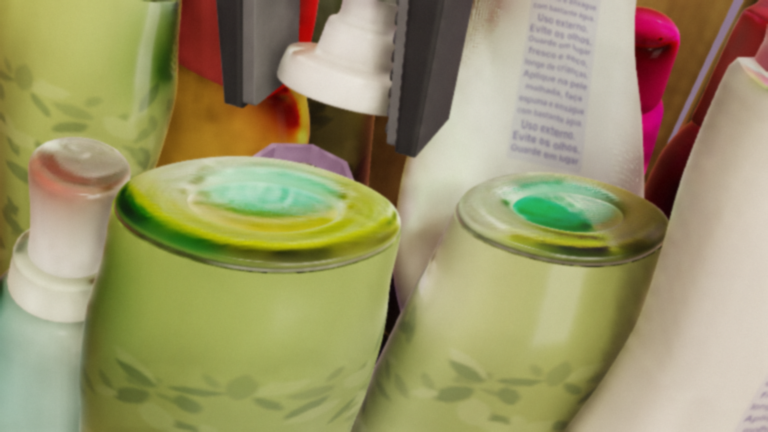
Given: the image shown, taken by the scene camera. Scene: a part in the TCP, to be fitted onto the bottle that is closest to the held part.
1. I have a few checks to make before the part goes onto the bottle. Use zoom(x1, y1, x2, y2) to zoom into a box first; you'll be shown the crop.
zoom(110, 0, 460, 350)
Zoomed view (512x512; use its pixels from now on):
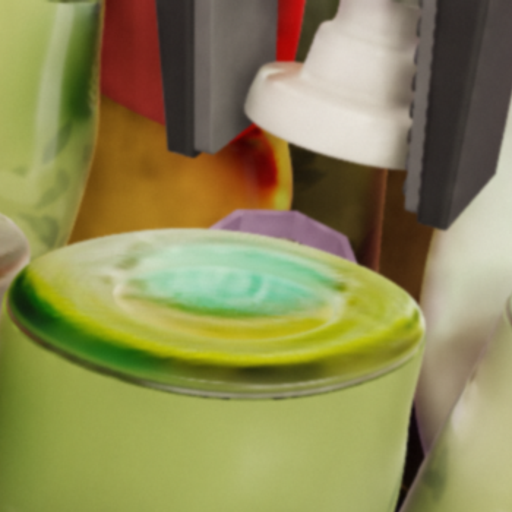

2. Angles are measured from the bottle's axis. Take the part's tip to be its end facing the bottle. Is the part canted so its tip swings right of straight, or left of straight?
Left

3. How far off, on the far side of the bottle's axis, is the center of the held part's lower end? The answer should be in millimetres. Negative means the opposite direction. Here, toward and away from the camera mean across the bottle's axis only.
+1.0

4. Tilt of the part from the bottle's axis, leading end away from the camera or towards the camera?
Towards

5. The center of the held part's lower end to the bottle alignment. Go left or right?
Left
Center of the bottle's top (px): [281, 253]
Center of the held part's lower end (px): [341, 138]
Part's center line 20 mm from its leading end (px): [374, 10]
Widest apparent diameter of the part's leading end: 202 px
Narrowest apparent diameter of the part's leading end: 47 px
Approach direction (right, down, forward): [-0.21, 0.78, 0.59]
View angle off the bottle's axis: 55°
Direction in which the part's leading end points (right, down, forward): [-0.26, 0.91, 0.33]
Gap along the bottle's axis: 22.7 mm
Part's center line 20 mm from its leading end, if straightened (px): [366, 21]
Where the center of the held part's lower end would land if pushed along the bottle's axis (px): [315, 257]
